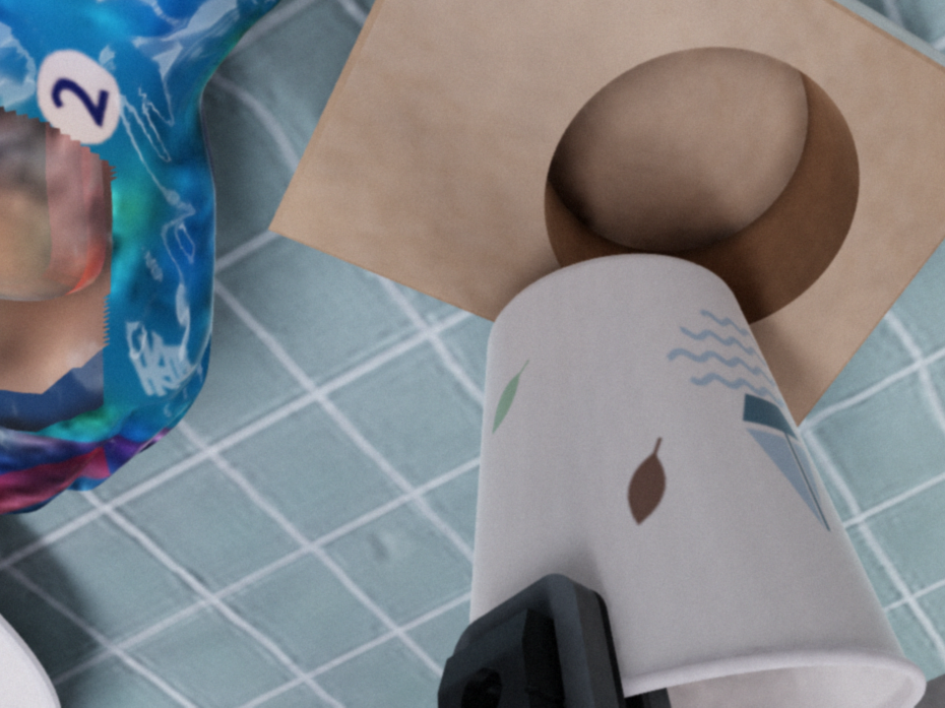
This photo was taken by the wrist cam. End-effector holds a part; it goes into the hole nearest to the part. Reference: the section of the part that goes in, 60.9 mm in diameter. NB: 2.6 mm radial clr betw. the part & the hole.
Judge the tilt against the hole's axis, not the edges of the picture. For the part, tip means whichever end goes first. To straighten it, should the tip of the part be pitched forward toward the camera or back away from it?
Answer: The tip should be pitched back away from the camera.

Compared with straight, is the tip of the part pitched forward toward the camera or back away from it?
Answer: The tip is pitched forward toward the camera.

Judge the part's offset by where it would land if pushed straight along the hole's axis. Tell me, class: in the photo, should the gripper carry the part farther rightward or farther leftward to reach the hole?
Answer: It should carry it farther rightward.

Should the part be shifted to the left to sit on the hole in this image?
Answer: No

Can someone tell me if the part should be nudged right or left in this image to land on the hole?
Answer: It should be nudged right.

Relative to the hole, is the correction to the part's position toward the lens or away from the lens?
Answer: Toward the lens
